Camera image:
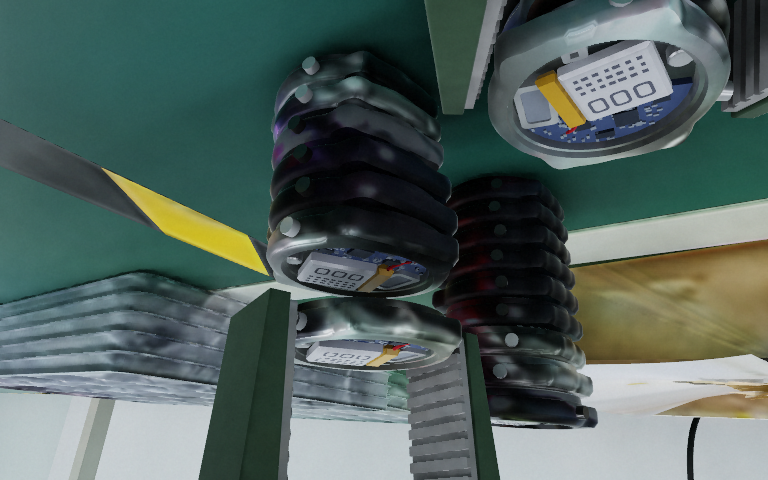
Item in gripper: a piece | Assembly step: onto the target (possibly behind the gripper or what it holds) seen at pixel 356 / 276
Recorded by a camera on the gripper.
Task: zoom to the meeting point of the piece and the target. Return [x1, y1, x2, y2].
[160, 100, 540, 480]
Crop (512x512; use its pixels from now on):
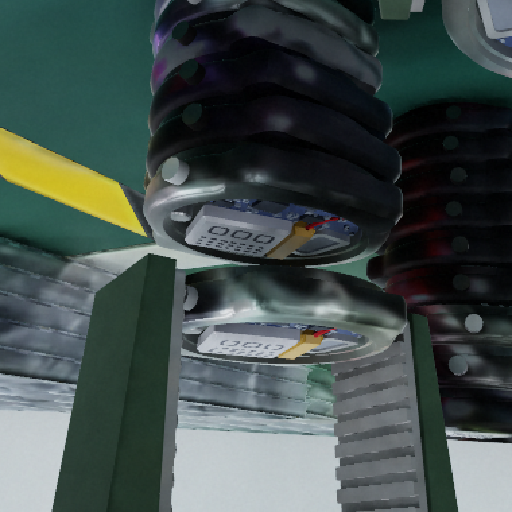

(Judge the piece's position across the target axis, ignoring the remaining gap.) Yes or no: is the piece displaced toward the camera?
No

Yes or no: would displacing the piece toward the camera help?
Yes

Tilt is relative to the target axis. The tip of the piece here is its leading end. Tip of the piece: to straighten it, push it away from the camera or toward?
Toward

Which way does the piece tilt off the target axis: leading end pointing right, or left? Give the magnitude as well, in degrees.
2.7° left

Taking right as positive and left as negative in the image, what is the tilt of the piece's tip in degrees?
-2.7°
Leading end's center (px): (277, 296)
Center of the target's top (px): (264, 237)
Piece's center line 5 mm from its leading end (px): (276, 322)
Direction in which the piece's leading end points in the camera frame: [0.02, -0.91, 0.42]
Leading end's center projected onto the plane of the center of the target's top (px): (281, 256)
